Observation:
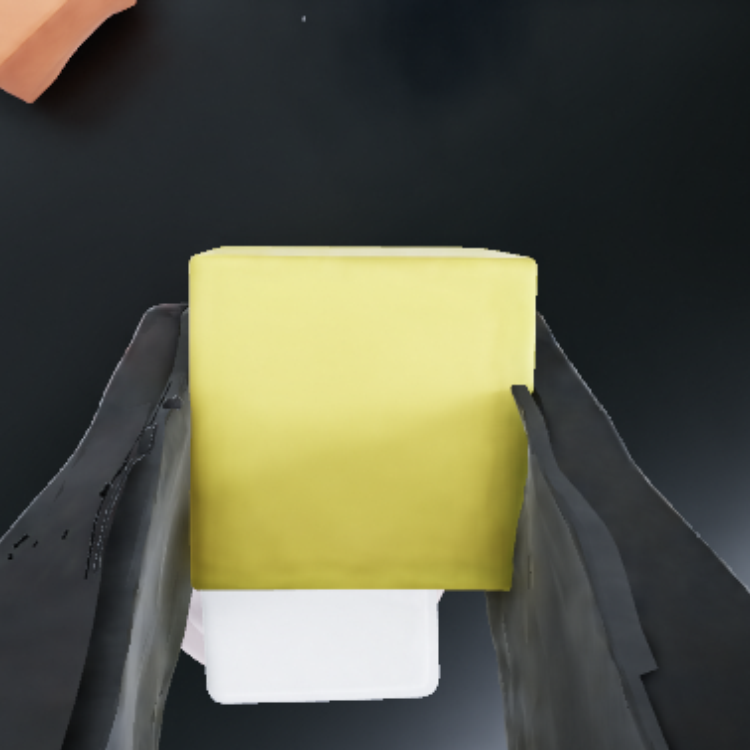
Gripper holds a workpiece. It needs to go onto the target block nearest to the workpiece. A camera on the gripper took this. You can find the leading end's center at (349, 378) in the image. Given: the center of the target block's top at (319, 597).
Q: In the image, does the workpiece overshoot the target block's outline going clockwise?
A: Yes.
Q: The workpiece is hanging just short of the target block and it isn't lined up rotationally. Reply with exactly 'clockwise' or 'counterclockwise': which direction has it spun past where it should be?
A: clockwise
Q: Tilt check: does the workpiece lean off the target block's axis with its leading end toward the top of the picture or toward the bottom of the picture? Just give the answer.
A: up
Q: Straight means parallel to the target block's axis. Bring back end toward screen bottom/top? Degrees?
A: Toward screen top, 2°
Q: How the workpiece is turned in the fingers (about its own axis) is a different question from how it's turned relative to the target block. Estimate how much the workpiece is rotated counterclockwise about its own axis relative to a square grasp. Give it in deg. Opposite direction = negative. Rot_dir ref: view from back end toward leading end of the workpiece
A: 1
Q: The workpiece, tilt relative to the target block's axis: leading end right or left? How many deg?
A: right, 1°
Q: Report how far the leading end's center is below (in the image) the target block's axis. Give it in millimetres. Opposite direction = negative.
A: -32
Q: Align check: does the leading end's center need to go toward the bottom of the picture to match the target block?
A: yes
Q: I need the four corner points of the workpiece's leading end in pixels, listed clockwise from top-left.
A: (219, 246), (481, 247), (473, 506), (221, 505)
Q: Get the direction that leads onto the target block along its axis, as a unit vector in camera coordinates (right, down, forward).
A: [-0.01, -0.13, 0.99]
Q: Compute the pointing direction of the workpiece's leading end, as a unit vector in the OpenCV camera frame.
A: [0.00, -0.16, 0.99]
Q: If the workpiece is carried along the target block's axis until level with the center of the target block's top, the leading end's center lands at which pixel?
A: (347, 375)
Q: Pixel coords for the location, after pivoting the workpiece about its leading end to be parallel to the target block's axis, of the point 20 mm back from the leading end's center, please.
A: (356, 400)
